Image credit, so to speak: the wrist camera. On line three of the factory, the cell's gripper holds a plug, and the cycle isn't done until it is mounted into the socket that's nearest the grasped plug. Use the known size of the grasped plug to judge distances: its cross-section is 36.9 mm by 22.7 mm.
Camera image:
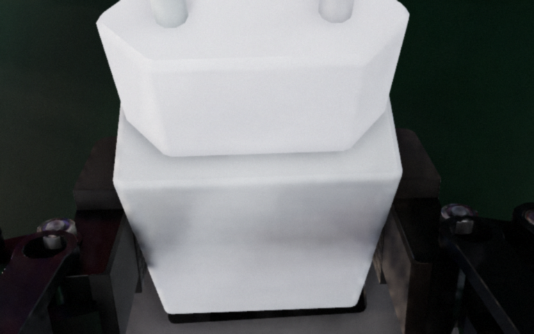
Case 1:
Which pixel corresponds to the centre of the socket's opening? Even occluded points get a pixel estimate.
[265, 258]
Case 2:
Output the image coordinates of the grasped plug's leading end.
[259, 256]
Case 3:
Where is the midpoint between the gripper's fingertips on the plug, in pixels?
[257, 190]
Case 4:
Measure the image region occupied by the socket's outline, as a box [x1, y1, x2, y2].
[167, 196, 367, 324]
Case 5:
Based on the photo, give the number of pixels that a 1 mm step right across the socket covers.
4.8
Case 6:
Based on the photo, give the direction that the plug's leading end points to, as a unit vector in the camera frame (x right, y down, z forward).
[0.00, 0.53, 0.85]
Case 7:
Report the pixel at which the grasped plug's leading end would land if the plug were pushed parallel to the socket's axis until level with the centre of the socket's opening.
[263, 266]
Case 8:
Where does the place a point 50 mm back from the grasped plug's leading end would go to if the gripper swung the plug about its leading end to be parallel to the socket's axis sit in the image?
[200, 103]
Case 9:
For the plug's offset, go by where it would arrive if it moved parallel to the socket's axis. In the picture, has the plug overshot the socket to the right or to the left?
It has overshot to the left.
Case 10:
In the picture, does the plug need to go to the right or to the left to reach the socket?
It needs to go to the right.
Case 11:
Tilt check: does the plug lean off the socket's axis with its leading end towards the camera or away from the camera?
away
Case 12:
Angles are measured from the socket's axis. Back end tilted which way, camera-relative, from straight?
Toward the camera.
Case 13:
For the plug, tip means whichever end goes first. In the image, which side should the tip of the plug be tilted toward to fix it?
Right
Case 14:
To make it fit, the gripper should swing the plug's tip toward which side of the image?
Right
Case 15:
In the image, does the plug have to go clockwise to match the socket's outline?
Yes.
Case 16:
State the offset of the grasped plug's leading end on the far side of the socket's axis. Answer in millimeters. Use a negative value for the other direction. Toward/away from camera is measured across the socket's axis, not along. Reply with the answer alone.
-1.6
